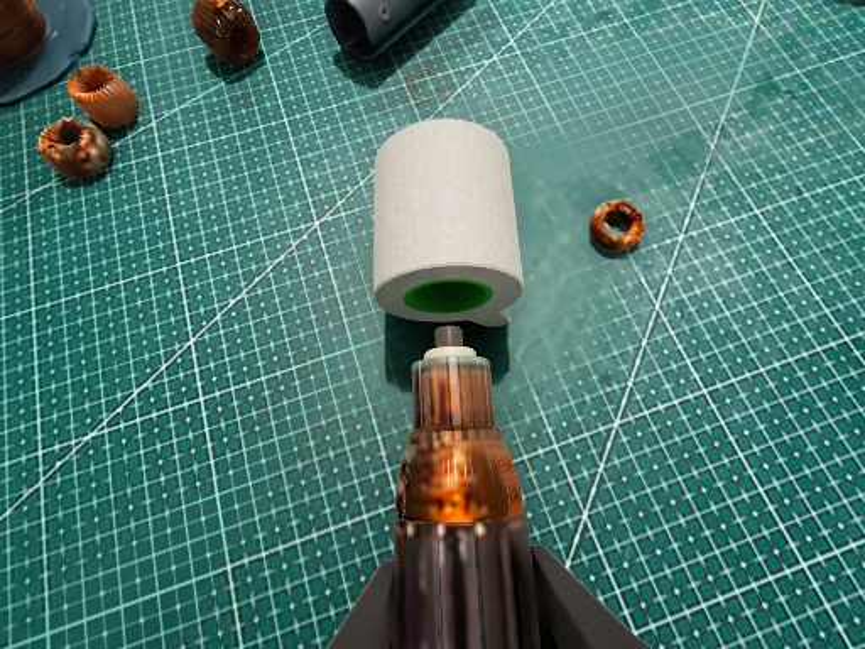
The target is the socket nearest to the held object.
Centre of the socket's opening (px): (448, 298)
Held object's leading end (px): (448, 329)
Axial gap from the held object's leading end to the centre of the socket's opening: 0.96 cm
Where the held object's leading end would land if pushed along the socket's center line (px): (446, 293)

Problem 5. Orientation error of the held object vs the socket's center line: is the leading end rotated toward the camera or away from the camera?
Toward

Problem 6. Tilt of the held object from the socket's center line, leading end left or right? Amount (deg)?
0°
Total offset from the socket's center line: 0.31 cm
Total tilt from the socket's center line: 2°
